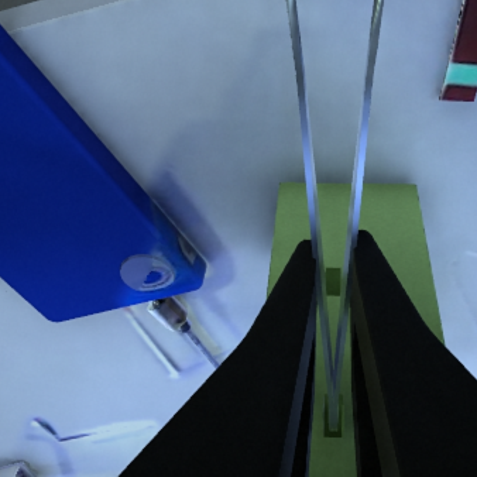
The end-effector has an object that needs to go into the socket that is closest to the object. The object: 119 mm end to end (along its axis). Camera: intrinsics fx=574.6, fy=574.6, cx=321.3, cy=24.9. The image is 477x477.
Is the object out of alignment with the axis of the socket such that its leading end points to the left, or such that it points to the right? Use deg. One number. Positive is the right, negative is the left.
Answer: 0.4
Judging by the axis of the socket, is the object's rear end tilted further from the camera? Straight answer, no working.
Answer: No
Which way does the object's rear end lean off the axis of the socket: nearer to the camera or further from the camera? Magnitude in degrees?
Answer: Nearer, 4.3°
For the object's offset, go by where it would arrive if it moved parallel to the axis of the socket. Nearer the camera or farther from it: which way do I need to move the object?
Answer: Farther from it.
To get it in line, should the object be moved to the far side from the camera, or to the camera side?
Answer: To the far side from the camera, 1.6 mm.
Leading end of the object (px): (333, 420)
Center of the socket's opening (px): (333, 415)
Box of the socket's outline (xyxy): [322, 394, 344, 437]
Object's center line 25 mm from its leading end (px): (333, 365)
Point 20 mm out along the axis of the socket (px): (334, 365)
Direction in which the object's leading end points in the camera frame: [0.01, 0.84, 0.54]
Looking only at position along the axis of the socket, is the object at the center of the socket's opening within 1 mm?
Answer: Yes
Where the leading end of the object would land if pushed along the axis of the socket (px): (333, 422)
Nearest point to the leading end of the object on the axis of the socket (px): (333, 413)
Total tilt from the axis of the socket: 4.3°
